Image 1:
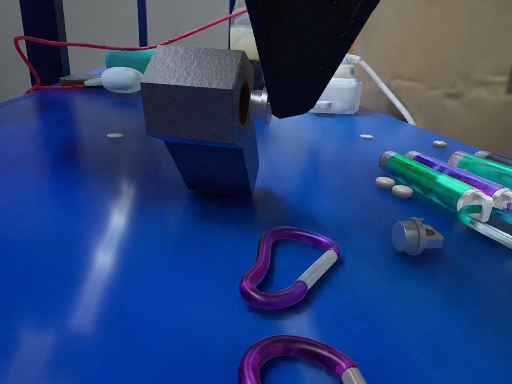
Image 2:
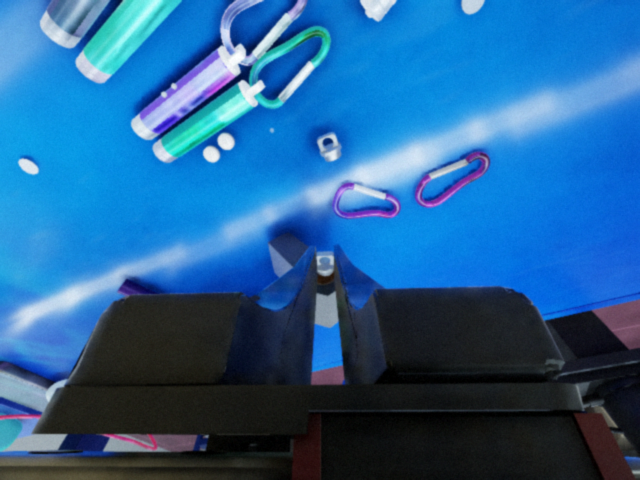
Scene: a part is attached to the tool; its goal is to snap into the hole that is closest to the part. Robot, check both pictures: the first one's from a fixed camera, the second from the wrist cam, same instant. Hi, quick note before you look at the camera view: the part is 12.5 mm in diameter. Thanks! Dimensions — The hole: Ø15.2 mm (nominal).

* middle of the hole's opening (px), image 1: (244, 103)
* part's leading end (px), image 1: (251, 105)
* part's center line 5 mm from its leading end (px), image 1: (266, 105)
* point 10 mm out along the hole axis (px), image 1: (272, 105)
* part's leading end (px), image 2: (325, 270)
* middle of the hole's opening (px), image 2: (322, 274)
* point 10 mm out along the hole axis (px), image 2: (322, 261)
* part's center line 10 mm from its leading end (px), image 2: (324, 258)
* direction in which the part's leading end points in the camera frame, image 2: [0.05, 0.77, 0.64]
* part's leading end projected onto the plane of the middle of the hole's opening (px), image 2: (325, 273)
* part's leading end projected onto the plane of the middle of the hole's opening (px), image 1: (243, 104)
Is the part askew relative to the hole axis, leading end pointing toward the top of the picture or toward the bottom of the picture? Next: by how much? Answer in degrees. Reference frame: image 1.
2 deg down
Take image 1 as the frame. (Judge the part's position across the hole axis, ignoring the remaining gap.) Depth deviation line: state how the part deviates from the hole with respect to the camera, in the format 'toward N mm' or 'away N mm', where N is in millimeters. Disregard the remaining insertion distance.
toward 2 mm
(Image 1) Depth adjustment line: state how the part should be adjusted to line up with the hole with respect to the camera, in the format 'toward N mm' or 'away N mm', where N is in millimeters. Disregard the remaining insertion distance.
away 2 mm
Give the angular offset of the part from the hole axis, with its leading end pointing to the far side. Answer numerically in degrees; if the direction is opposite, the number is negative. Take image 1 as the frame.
+1
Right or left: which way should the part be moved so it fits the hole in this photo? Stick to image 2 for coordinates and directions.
left
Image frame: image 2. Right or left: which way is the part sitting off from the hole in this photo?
right
